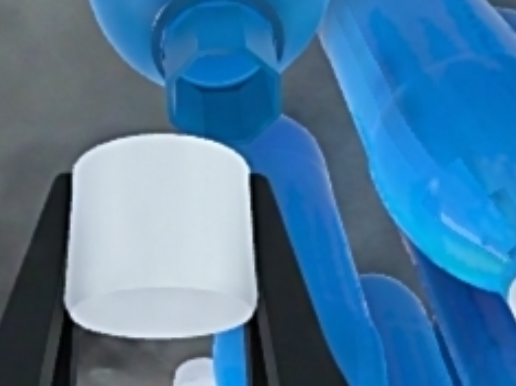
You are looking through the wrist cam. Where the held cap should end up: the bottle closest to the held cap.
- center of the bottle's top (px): [223, 99]
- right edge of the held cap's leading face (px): [249, 174]
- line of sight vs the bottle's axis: 31 degrees
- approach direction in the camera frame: [0.00, -0.53, 0.85]
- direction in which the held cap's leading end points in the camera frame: [-0.01, -0.85, 0.52]
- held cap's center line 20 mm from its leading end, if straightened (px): [159, 258]

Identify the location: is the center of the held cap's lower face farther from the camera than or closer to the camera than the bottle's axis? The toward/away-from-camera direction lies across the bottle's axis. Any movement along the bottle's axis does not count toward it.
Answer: closer

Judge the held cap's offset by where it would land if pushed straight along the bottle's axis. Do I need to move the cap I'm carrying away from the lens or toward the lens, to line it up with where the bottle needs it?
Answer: I need to move it away from the lens.

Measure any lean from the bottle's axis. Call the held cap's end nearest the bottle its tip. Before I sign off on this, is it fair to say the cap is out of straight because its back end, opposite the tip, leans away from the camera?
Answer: Yes
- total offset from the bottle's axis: 12.6 mm
